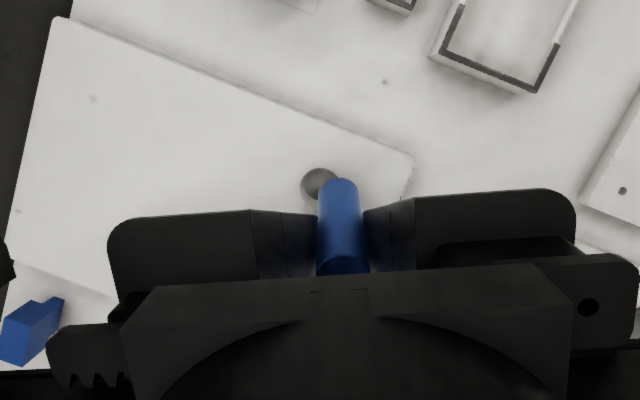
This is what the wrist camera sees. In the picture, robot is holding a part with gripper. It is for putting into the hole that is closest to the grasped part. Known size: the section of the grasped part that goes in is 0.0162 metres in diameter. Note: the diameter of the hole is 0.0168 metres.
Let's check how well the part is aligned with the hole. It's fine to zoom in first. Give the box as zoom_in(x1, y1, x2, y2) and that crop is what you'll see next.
zoom_in(250, 140, 420, 310)
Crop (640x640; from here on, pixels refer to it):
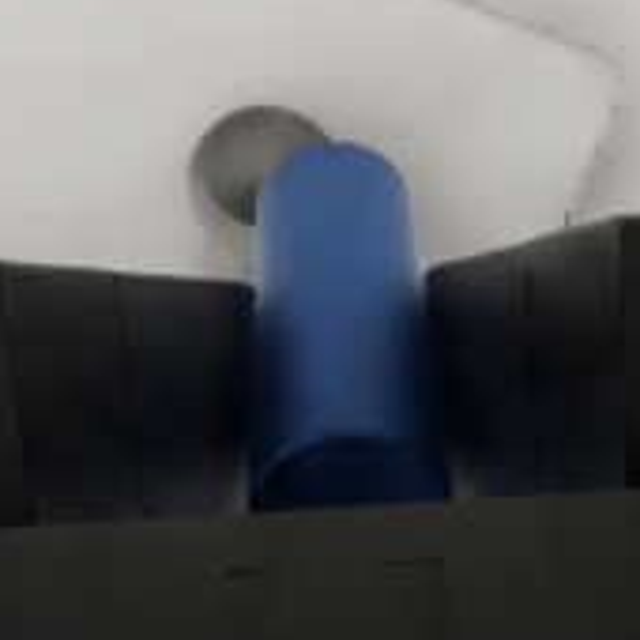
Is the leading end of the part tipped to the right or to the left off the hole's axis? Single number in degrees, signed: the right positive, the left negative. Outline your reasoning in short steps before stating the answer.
Leading end at (334, 208)
30 mm back along its center line: (338, 368)
If it were straight, that would be at (329, 286)
The difference has a component of 9.6 px to the right
At about 11.46 px/mm, that's 9.6 / 11.46 = 0.8 mm
Its back end leans asin(0.8 / 30) = 2° that way, so its leading end points to the left
So: -2
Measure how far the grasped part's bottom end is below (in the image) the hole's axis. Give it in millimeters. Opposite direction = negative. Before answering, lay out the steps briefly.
Leading end at (334, 208), hole at (265, 183)
Gap along the axis ≈ 5.2 mm
Pushed straight in, it lands at (334, 197)
Its miss has a component of 13.4 px toward the bottom of the picture
Scale that way ≈ 9.09 px/mm
Offset = 13.4 / 9.09 = 1.5 mm
So: 1.5
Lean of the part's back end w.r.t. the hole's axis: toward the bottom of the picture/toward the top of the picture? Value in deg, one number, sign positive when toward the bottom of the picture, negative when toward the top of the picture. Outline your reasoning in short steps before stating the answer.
Leading end at (334, 208)
30 mm back along its center line: (338, 368)
If it were straight, that would be at (329, 286)
The difference has a component of 84.9 px toward the bottom of the picture
At about 10.96 px/mm, that's 84.9 / 10.96 = 7.7 mm
Its back end leans asin(7.7 / 30) = 15° that way, so its leading end points toward the top of the picture
So: 15
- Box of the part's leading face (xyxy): [257, 139, 410, 274]
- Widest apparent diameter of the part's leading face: 154 px
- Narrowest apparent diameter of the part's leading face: 135 px
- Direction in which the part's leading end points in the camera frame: [0.02, -0.48, 0.88]
